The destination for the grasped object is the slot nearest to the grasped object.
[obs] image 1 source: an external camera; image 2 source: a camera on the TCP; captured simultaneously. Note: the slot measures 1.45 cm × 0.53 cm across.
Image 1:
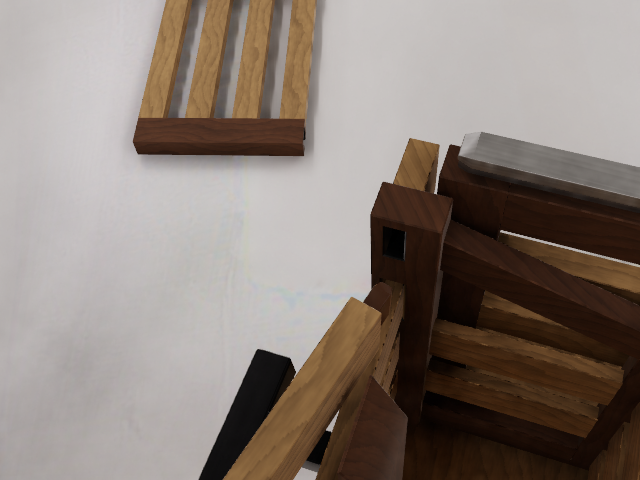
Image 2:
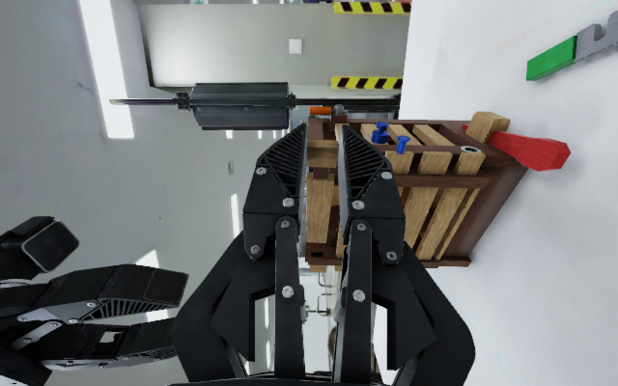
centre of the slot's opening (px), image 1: (394, 244)
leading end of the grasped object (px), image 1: (386, 293)
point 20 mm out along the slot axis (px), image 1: (372, 305)
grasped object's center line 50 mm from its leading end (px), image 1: (279, 450)
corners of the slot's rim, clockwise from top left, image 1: (384, 227), (404, 232), (403, 260), (383, 255)
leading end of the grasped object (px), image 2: (316, 243)
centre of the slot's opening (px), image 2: (317, 254)
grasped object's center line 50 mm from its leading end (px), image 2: (317, 220)
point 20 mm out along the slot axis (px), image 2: (318, 243)
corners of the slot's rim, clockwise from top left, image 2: (311, 252), (323, 252), (323, 256), (311, 256)
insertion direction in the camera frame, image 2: [-0.01, 0.82, 0.58]
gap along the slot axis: 16.5 mm
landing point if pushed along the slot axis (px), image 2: (316, 252)
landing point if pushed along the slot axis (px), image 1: (403, 243)
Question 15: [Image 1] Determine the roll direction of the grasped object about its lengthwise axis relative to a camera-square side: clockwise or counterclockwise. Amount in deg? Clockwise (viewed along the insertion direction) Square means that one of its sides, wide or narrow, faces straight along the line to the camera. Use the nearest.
counterclockwise, 13°
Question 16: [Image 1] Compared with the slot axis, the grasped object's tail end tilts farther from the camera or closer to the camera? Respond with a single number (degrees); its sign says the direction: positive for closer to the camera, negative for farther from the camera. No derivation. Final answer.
-2
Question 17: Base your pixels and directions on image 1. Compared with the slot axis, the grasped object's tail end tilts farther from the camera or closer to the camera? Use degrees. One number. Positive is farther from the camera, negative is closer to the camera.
2
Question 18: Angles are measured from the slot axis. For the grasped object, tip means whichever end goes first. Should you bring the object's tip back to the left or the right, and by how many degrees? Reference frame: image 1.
The left, 14°
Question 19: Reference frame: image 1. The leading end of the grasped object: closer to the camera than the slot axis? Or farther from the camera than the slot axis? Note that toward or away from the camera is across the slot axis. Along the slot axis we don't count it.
closer
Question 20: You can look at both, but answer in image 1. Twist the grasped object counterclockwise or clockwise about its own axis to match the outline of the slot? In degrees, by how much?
counterclockwise, 1°
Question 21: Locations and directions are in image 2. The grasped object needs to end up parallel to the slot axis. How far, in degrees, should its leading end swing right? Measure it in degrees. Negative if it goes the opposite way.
1
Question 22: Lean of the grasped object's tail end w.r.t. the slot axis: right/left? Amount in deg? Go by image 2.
right, 1°
